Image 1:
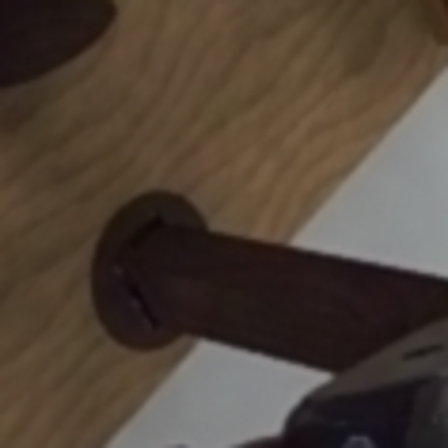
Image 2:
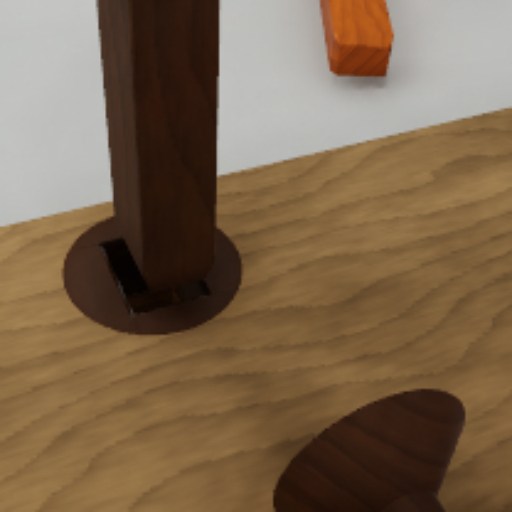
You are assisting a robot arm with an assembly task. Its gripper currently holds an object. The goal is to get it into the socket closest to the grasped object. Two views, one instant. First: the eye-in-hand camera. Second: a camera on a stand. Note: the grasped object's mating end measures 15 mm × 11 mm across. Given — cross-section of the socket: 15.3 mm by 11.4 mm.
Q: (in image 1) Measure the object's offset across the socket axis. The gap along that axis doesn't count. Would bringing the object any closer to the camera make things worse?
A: Yes

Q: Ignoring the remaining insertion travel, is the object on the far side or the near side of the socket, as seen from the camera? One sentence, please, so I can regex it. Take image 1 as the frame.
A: It is on the near side.

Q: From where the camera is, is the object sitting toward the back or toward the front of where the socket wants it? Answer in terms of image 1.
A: front
